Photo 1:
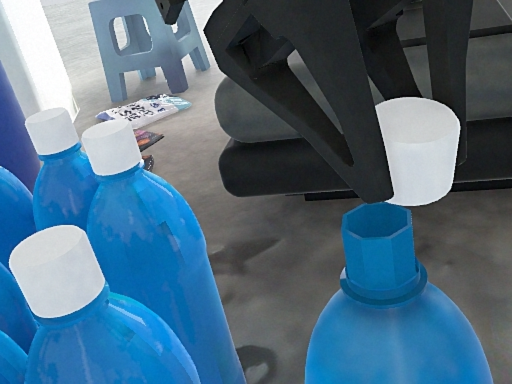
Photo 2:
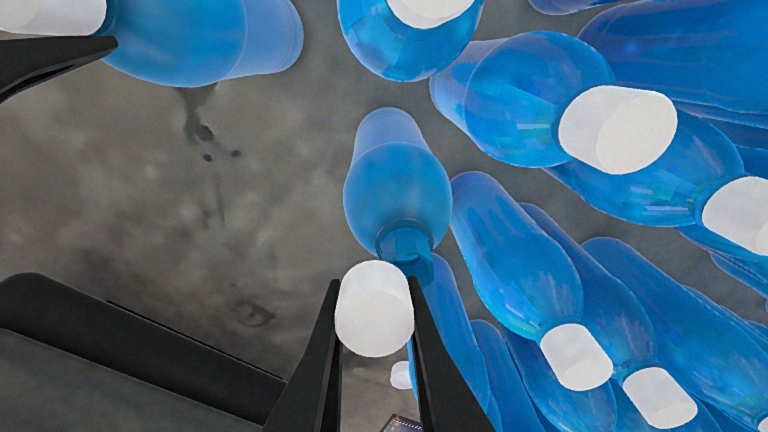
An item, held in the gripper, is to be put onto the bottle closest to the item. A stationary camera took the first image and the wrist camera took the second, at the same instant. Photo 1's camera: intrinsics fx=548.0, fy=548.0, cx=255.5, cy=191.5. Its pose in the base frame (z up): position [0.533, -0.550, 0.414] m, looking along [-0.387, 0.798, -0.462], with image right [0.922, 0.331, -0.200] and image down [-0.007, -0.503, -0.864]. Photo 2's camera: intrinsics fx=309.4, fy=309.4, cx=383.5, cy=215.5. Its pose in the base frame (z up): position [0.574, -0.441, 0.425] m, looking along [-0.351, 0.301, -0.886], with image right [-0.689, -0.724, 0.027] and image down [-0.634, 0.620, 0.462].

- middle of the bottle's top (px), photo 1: (376, 220)
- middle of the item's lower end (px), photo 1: (406, 177)
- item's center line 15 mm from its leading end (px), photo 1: (409, 142)
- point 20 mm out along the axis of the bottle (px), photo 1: (370, 169)
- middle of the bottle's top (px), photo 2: (408, 274)
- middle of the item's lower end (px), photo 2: (374, 292)
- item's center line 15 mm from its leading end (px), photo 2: (374, 311)
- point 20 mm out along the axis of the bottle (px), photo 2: (413, 304)
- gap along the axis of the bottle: 10 mm
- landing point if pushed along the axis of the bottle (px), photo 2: (374, 278)
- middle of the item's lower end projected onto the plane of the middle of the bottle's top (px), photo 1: (408, 200)
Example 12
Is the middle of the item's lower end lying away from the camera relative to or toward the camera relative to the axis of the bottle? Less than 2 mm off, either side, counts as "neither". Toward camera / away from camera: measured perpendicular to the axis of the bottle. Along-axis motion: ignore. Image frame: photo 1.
away
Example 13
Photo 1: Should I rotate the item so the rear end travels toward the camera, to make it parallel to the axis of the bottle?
no
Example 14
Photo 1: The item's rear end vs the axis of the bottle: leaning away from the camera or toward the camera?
toward
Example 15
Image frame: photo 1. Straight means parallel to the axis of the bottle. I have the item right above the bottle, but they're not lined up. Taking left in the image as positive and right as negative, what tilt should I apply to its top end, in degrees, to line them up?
6°
